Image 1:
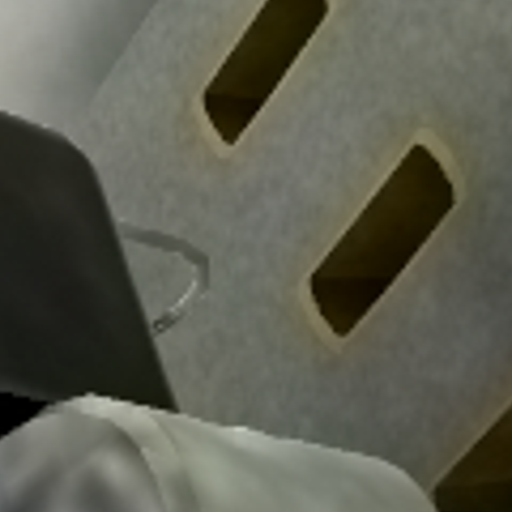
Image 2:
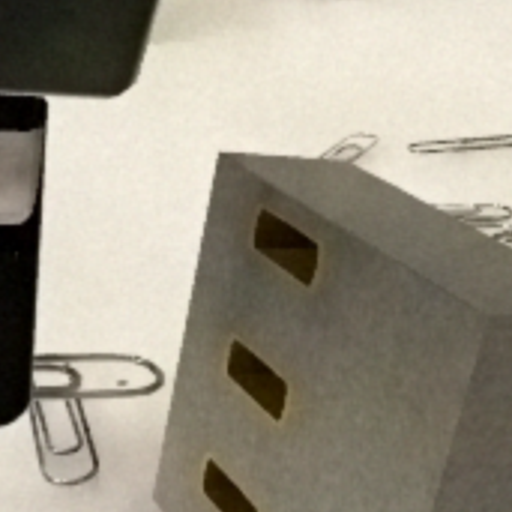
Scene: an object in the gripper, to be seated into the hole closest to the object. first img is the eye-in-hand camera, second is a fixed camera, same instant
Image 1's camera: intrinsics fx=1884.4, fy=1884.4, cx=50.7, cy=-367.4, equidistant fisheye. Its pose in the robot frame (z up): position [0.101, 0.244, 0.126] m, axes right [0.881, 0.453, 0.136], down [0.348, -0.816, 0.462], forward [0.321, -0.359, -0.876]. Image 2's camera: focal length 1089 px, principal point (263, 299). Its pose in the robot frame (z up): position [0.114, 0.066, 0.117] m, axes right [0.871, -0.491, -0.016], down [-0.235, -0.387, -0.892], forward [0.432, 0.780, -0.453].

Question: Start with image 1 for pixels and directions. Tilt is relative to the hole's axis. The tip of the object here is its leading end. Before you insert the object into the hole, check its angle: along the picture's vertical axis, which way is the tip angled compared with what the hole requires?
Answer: Down
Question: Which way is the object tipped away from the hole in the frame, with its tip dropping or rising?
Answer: dropping
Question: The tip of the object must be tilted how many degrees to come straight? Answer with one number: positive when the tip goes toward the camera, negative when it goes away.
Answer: +6°
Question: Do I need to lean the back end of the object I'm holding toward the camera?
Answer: No.
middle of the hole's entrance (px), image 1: (380, 243)
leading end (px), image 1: (191, 309)
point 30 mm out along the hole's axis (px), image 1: (11, 226)
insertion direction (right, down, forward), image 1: [0.82, 0.23, 0.52]
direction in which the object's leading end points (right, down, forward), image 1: [0.74, 0.41, 0.53]
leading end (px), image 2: (164, 374)
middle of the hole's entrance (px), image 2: (255, 378)
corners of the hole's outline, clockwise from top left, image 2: (233, 335), (289, 384), (280, 424), (225, 372)
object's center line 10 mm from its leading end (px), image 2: (83, 375)
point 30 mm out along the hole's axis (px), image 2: (42, 390)
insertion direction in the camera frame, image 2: [0.85, -0.01, 0.53]
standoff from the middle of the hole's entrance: 15.9 mm
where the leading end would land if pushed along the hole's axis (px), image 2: (273, 368)
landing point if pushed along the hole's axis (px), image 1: (373, 310)
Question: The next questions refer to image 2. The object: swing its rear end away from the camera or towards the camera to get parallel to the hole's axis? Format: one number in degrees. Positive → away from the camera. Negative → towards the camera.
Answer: -12
